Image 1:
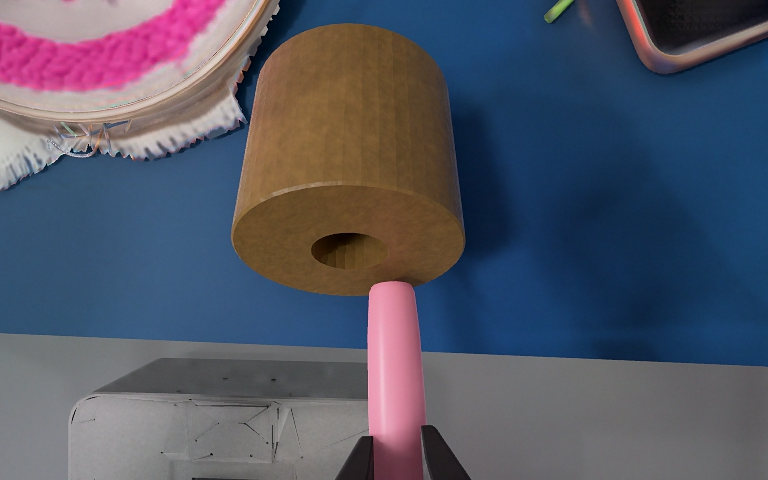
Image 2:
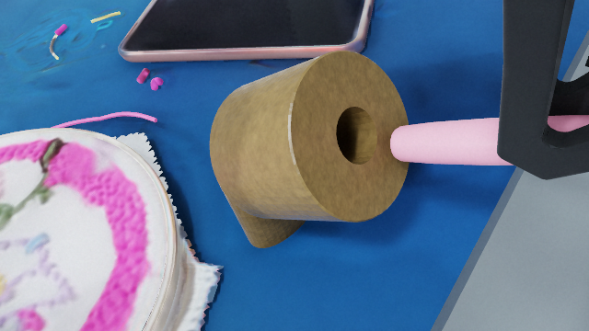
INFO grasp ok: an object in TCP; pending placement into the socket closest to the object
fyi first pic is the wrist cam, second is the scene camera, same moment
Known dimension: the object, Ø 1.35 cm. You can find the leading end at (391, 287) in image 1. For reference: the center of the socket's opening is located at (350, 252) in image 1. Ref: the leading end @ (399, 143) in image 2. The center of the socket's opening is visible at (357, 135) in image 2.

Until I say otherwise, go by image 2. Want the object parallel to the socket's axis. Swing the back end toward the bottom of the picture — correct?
No
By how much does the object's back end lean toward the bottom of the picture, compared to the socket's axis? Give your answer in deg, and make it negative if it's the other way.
6
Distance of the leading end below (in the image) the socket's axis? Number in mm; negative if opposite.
5
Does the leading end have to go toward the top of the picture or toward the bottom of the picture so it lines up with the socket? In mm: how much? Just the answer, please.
5 mm up
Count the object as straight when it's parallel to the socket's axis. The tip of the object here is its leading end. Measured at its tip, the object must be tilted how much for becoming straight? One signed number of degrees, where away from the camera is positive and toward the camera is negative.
+5°
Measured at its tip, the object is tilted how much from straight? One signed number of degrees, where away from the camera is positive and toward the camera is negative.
-5°
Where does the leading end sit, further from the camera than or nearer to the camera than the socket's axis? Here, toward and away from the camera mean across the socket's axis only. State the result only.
Further
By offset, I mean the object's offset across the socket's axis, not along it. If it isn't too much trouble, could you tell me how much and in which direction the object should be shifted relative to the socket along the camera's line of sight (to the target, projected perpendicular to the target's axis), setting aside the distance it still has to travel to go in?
15 mm toward the camera
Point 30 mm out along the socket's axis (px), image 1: (346, 380)
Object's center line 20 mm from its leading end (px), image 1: (395, 366)
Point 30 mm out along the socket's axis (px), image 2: (439, 122)
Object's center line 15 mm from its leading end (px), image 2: (440, 142)
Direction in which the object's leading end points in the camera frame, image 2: [-0.70, -0.02, 0.71]
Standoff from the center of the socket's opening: 4 mm
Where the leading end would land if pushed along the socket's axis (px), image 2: (390, 144)
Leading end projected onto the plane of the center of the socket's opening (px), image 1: (391, 274)
